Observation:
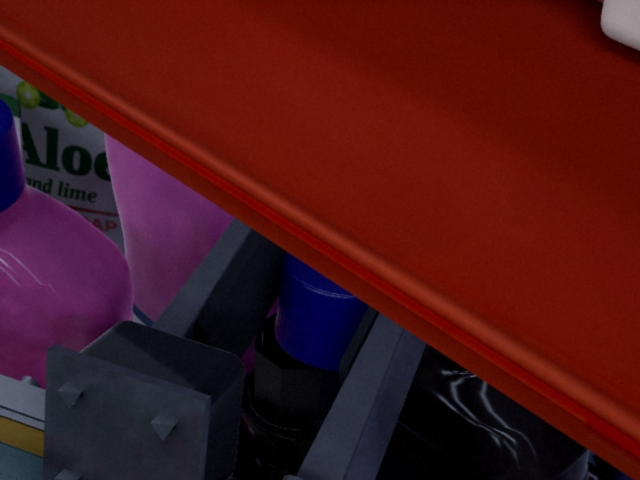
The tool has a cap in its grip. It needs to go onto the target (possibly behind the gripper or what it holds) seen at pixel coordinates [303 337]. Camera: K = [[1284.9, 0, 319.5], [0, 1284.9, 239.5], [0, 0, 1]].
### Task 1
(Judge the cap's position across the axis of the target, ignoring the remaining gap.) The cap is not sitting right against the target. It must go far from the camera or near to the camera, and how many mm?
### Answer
Far from the camera, by 3.2 mm.
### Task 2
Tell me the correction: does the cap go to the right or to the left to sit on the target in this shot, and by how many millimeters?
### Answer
To the left, 7.8 millimeters
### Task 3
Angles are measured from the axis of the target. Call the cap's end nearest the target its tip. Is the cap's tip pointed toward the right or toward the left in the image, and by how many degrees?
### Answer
Toward the left, 2°
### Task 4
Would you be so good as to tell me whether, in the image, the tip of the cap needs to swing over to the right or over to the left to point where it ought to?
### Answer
It needs to swing 2° over to the right.
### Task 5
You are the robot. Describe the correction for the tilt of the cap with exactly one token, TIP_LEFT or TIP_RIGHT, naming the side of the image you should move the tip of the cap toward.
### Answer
TIP_RIGHT
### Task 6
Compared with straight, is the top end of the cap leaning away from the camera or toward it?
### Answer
Away
